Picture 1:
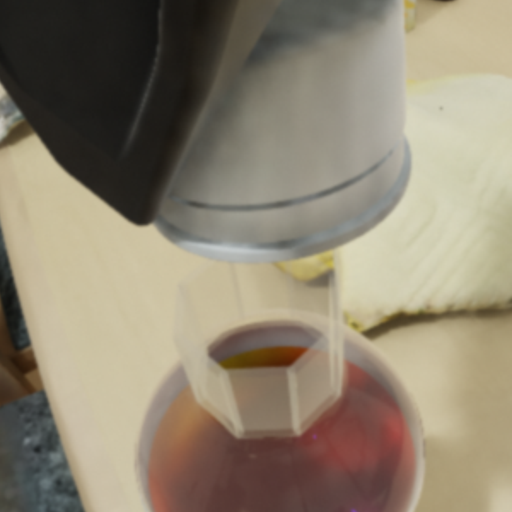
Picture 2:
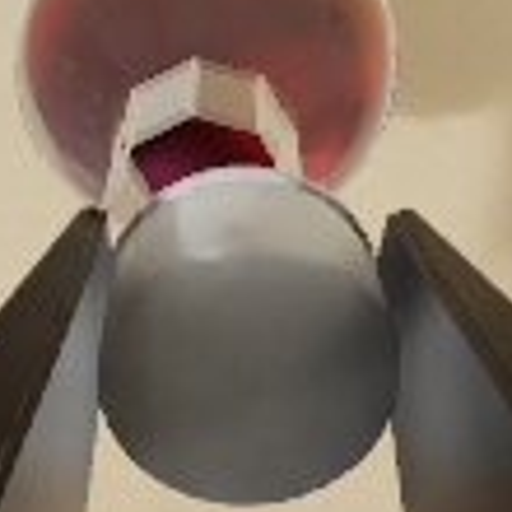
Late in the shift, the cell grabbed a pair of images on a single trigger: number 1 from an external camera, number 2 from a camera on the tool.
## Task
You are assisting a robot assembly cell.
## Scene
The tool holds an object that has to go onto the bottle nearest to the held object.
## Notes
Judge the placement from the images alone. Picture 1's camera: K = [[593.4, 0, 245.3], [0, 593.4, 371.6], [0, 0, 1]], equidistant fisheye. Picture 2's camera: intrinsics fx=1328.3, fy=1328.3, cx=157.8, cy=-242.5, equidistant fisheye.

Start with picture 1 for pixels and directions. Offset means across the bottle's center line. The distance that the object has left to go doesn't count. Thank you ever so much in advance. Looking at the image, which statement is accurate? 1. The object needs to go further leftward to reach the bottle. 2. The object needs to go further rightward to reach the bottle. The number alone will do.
1

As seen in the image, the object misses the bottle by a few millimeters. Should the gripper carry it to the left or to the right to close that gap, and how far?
To the left, 4.9 mm

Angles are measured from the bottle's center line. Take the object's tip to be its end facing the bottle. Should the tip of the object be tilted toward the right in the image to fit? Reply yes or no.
no

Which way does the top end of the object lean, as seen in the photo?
Left

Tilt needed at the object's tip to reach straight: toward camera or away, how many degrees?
Away, 3°

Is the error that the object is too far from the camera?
Yes

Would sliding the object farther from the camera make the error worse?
Yes
